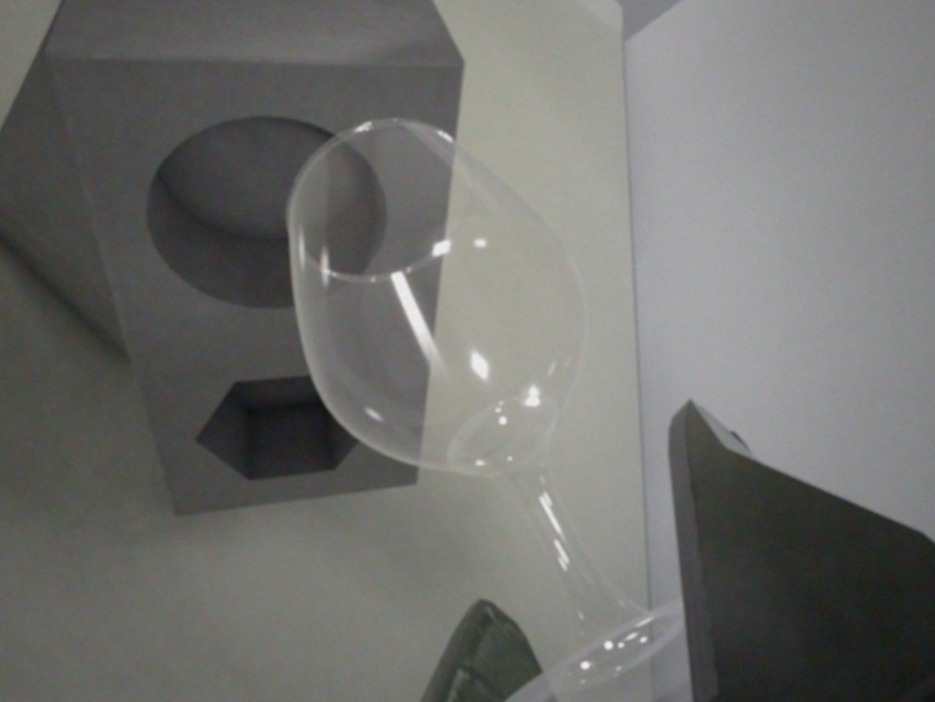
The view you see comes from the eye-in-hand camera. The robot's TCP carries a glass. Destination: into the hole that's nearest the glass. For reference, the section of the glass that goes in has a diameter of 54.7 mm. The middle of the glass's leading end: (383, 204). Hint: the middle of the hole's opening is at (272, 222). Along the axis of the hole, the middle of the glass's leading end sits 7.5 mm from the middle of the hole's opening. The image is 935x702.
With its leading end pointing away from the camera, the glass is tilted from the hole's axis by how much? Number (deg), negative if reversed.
-3
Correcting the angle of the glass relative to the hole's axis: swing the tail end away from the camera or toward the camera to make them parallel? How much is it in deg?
toward, 3 deg
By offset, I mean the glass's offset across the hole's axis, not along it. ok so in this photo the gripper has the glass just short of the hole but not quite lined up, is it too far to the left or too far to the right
too far to the right
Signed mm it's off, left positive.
-26.3 mm
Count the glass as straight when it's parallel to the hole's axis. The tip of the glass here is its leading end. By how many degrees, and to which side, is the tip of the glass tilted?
9° to the left
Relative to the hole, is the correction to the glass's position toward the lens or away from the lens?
Away from the lens
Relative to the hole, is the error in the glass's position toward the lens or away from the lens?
Toward the lens
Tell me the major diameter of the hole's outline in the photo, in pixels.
242 px
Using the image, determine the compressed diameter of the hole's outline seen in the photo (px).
192 px
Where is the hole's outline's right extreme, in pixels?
(387, 207)
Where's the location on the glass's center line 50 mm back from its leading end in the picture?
(462, 353)
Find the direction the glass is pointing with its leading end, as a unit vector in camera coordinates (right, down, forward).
[-0.40, -0.68, 0.61]
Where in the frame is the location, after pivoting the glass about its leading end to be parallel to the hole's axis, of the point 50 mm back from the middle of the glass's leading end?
(422, 354)
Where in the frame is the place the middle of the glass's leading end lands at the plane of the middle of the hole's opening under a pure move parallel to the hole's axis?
(378, 187)
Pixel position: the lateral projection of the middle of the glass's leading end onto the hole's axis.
(274, 241)
